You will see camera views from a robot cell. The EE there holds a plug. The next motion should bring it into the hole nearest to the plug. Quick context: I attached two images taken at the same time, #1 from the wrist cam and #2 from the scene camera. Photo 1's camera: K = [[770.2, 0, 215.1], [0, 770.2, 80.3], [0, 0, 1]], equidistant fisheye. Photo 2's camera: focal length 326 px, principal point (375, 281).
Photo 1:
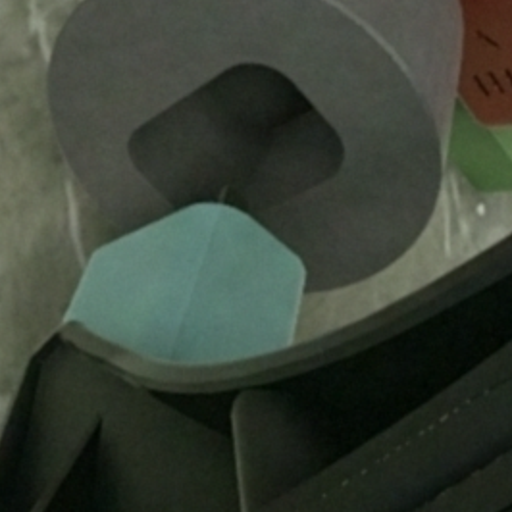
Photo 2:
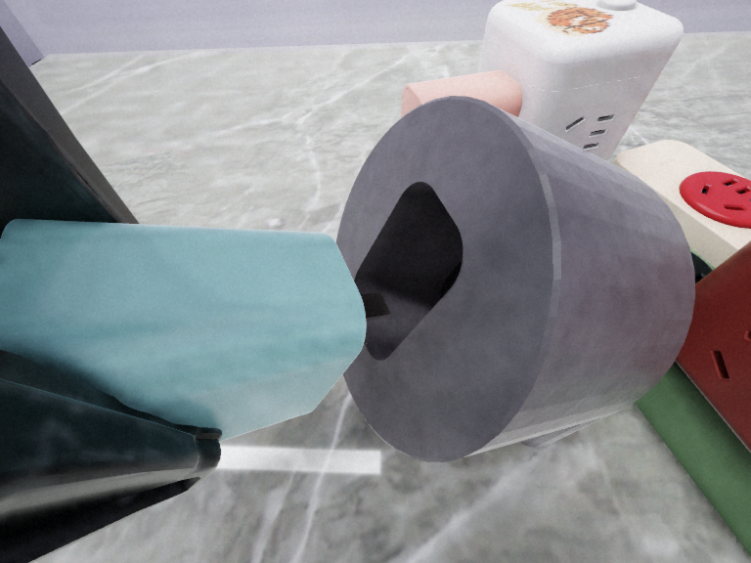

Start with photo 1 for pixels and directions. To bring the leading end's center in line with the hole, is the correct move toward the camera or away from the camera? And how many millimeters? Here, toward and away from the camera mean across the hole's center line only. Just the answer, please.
toward, 11.0 mm
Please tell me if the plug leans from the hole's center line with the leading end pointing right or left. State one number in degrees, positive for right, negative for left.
-7
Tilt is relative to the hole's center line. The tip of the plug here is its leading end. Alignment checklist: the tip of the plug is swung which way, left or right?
left
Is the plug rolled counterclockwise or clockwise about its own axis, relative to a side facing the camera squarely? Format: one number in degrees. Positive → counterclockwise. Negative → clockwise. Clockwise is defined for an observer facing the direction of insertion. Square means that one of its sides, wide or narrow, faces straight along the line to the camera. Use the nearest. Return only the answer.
-33
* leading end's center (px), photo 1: (214, 203)
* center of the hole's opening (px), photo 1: (230, 153)
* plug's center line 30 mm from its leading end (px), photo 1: (173, 329)
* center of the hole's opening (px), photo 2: (394, 276)
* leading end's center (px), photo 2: (374, 319)
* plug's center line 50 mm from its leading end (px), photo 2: (117, 358)
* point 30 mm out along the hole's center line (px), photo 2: (269, 266)
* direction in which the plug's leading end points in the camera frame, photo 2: [0.82, -0.06, 0.57]
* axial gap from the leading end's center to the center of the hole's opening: 3.3 mm
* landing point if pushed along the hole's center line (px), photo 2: (386, 319)
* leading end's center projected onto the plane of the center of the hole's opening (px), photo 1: (220, 192)
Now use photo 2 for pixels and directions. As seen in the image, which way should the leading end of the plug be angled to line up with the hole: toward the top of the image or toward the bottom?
bottom
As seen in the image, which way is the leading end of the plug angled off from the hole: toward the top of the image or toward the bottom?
top
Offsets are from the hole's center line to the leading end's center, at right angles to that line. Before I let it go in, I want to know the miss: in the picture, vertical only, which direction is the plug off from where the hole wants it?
Down
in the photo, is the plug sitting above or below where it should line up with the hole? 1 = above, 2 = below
2
